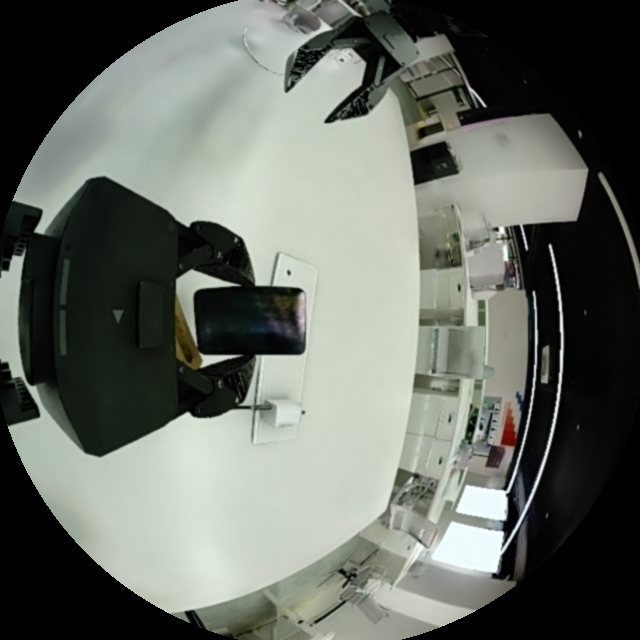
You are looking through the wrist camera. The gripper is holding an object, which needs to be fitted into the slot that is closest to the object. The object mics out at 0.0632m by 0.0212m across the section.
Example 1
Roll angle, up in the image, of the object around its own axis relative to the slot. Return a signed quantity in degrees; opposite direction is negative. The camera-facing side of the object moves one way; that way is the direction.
1
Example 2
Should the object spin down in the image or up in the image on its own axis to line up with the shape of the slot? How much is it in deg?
Down, 1°
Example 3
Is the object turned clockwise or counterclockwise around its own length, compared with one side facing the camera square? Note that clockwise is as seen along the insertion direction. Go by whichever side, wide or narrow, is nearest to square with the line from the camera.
Counterclockwise
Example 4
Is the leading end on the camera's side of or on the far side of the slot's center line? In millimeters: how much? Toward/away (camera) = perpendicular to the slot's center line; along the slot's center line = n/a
Unclear from this view: somewhere between 11 mm to the far side and 24 mm to the far side. I'd look again from closer, or from another side.
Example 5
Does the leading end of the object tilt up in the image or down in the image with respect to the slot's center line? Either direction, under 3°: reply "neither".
Up
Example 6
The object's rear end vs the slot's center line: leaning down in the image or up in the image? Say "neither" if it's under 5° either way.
Down
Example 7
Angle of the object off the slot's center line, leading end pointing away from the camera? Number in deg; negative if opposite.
12
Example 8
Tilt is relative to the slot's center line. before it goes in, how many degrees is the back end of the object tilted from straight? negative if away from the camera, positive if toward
+12°
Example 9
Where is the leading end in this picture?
(196, 321)
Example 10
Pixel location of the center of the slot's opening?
(177, 327)
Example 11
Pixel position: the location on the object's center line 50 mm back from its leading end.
(246, 320)
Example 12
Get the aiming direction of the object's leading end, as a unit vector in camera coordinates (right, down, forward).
[-0.99, 0.00, -0.13]
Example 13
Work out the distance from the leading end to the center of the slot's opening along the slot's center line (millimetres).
15 mm
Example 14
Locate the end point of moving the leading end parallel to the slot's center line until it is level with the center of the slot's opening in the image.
(182, 326)
